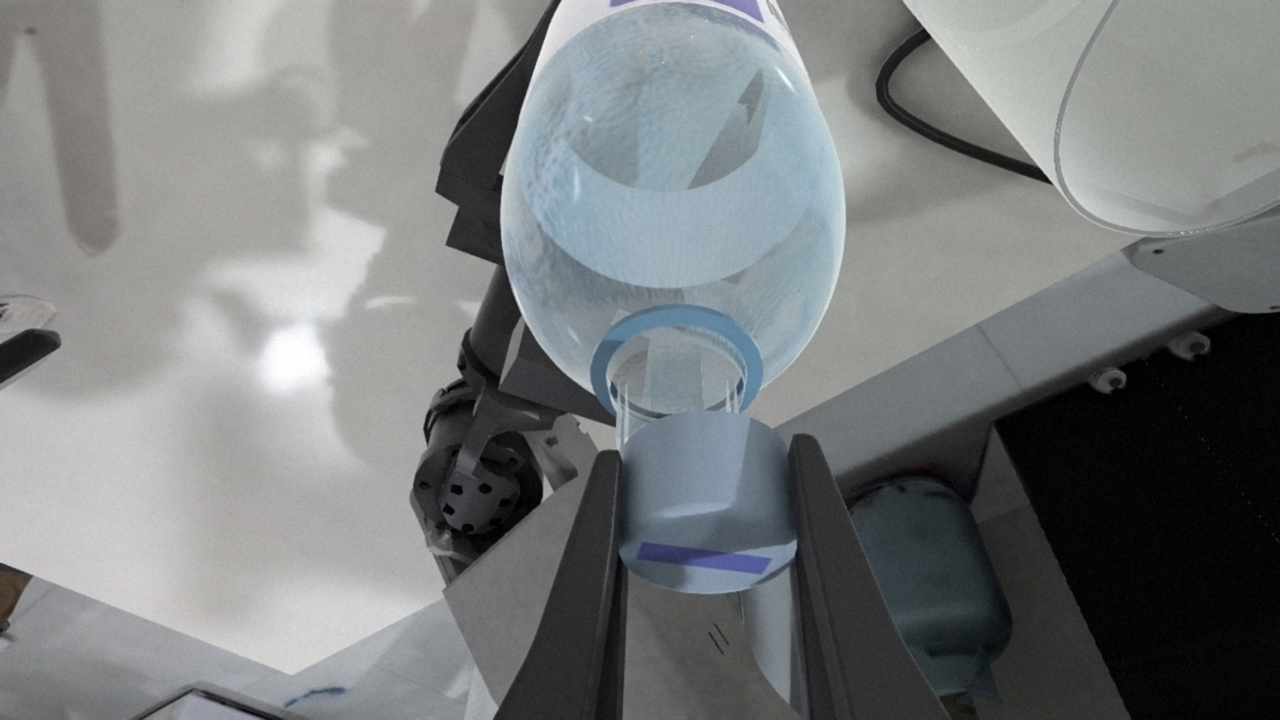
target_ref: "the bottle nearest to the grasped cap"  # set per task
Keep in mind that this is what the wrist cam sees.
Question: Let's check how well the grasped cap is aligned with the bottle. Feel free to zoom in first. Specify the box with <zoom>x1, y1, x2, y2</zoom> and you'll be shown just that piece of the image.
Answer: <zoom>620, 360, 900, 640</zoom>
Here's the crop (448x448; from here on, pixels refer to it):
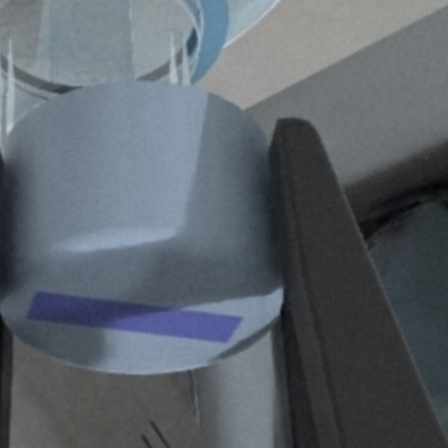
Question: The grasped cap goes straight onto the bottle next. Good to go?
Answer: Not yet. Swing the grasped cap's tail end 5° towards the camera, pivoting on its leading end. Shift the grasped cap 4.2 mm left. Then slide it straight on.
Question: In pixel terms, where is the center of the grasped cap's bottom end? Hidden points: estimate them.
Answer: (134, 165)
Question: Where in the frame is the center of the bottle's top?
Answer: (94, 148)
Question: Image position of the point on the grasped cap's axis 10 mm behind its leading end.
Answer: (137, 247)
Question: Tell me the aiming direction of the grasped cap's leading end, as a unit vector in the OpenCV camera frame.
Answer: [0.03, -0.73, 0.68]
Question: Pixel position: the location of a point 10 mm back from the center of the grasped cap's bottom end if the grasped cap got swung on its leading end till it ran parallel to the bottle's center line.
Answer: (139, 243)
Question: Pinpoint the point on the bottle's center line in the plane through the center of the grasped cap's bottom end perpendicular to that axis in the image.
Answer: (94, 162)
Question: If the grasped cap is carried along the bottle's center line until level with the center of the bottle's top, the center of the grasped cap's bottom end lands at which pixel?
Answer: (133, 150)
